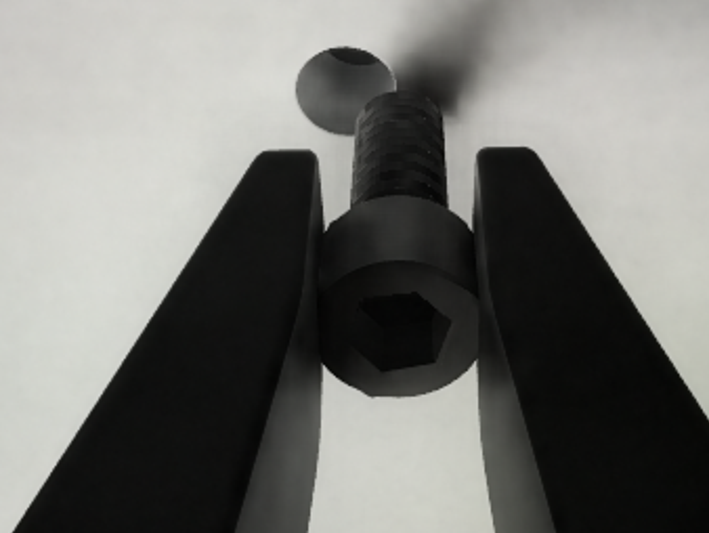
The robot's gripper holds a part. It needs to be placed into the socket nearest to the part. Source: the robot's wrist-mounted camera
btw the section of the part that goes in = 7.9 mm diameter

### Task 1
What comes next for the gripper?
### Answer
Swing the part's back end 3° left, pivoting on its leading end. Shift the part 5 mm left and 1 mm towards the camera. Then slide it straight in.
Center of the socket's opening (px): [346, 92]
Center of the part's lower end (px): [399, 125]
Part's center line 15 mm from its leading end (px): [399, 221]
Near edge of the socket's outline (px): [352, 48]
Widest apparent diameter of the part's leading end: 88 px
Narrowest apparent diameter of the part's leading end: 76 px
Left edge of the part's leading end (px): [355, 120]
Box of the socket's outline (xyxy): [297, 48, 395, 135]
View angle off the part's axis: 30°
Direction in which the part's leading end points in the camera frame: [-0.04, -0.46, 0.89]
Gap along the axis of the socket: 2 mm
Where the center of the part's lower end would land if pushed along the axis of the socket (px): [401, 112]
